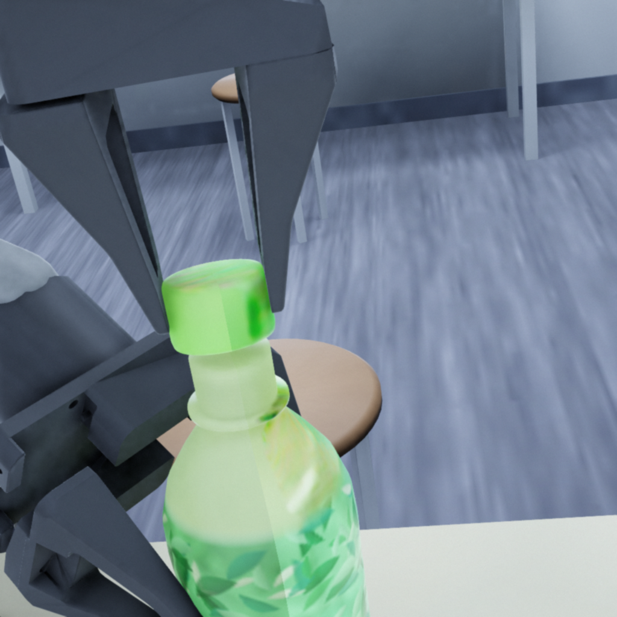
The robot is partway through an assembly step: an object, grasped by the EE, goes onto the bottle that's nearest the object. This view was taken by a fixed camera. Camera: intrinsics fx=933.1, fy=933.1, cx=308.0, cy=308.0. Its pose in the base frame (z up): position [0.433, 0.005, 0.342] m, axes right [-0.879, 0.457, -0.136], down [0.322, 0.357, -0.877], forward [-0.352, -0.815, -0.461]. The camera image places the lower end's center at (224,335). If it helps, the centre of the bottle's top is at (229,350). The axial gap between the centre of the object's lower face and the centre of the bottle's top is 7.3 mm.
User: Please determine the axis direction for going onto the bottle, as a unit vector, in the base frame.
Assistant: [0.00, 0.00, -1.00]

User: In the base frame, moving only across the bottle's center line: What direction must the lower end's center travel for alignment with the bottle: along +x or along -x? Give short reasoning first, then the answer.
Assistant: Move right ≈ 0.4 mm, along [-0.95, 0.30, 0.00]
Move farther from the camera ≈ 3.7 mm, along [-0.30, -0.95, 0.00]
x: 0.4 × -0.95 + 3.7 × -0.3 = -1.5 mm
=> -x

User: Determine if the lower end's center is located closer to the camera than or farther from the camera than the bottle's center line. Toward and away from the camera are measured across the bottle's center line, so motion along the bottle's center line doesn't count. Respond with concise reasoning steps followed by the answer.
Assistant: Lower end at (224,335), bottle at (229,350)
Gap along the axis ≈ 7.3 mm
Pushed straight on, it lands at (228,357)
Its miss has a component of 6.2 px closer to the camera
Scale that way ≈ 1.68 px/mm
Offset = 6.2 / 1.68 = 3.7 mm
=> closer

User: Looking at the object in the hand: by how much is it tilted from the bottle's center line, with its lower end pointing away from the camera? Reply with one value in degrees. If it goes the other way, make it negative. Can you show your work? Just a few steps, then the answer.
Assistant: Lower end at (224,335)
10 mm back along its center line: (217,302)
If it were straight, that would be at (218,304)
The difference has a component of 2.7 px farther from the camera
At about 1.57 px/mm, that's 2.7 / 1.57 = 1.7 mm
Its upper end leans asin(1.7 / 10) = 10° that way, so its lower end points closer to the camera
=> -10

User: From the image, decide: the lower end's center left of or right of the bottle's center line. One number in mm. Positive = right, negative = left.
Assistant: -0.4

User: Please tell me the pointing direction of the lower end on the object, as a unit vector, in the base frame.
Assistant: [0.05, 0.16, -0.99]

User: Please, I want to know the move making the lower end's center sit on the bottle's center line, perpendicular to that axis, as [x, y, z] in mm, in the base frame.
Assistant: [-1.5, -3.4, 0.0]

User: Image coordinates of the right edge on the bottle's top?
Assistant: (270,342)

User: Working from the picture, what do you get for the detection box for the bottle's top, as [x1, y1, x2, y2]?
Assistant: [188, 330, 270, 373]

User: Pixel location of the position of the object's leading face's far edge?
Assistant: (221,320)

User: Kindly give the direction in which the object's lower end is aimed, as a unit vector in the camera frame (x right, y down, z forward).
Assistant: [0.16, 0.94, 0.30]

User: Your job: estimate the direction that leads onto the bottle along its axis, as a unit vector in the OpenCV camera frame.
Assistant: [0.14, 0.88, 0.46]

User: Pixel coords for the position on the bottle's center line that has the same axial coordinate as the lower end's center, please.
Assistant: (224,329)
